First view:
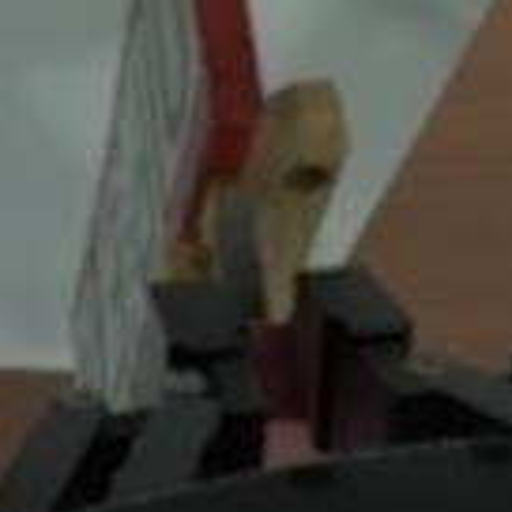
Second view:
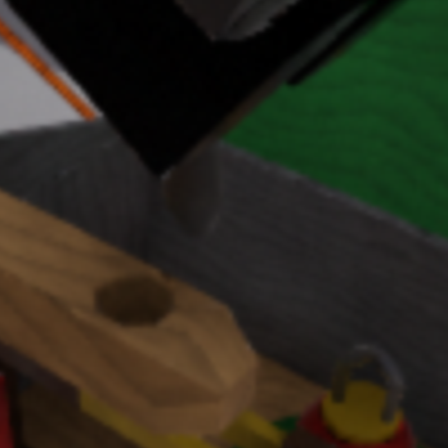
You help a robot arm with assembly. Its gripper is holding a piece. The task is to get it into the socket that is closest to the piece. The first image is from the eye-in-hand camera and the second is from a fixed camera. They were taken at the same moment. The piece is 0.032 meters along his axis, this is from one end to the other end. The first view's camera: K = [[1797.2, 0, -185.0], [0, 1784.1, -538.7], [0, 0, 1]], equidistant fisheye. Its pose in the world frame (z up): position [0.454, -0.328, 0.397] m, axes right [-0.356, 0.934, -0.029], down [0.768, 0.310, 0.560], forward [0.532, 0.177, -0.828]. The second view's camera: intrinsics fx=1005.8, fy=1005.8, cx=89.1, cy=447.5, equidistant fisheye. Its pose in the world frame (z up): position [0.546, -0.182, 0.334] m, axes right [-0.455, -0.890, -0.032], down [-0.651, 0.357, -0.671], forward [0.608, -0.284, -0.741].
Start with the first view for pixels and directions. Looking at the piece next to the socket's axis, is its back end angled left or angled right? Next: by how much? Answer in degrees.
0 deg

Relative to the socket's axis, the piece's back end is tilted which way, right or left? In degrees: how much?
0 deg

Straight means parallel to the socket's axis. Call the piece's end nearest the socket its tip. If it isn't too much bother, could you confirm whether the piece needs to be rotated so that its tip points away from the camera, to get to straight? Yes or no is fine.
Yes

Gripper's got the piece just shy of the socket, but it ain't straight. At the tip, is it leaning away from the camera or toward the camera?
Toward

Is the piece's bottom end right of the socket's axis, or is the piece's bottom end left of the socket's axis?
left
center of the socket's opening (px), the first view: x=305, y=178
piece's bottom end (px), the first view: x=229, y=193
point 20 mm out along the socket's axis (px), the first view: x=329, y=321
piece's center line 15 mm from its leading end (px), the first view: x=245, y=307
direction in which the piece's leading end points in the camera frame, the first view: [-0.01, -0.67, 0.74]
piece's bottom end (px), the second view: x=199, y=233
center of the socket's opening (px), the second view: x=135, y=299
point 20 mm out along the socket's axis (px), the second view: x=133, y=82
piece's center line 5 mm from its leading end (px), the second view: x=193, y=184
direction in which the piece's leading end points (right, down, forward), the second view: [0.17, 0.71, 0.69]
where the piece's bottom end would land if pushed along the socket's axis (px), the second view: x=198, y=245
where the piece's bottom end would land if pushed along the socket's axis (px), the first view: x=228, y=184
